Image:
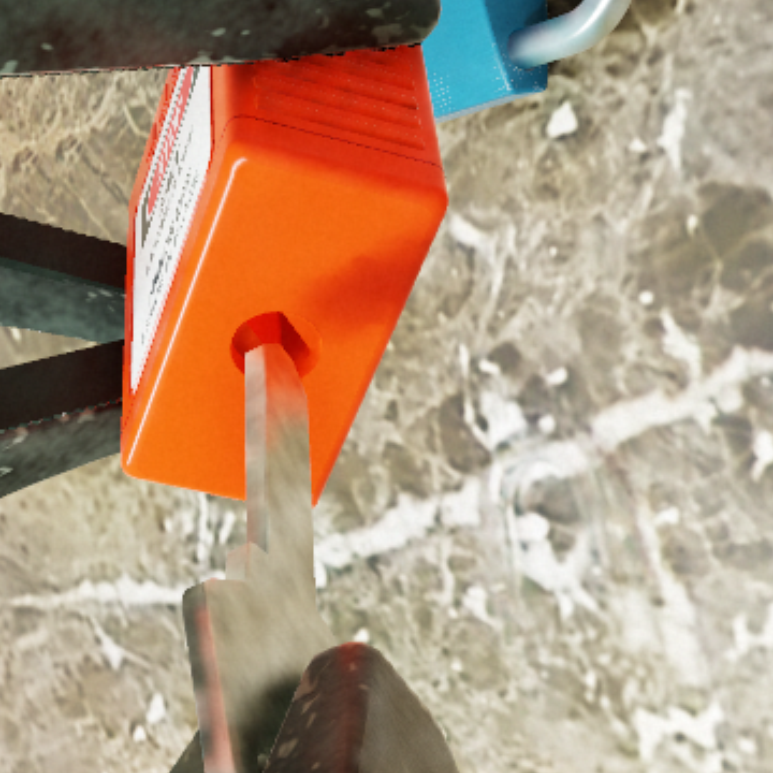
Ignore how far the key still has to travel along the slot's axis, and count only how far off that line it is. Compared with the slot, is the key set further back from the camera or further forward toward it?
Further forward
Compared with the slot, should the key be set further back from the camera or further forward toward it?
Further back
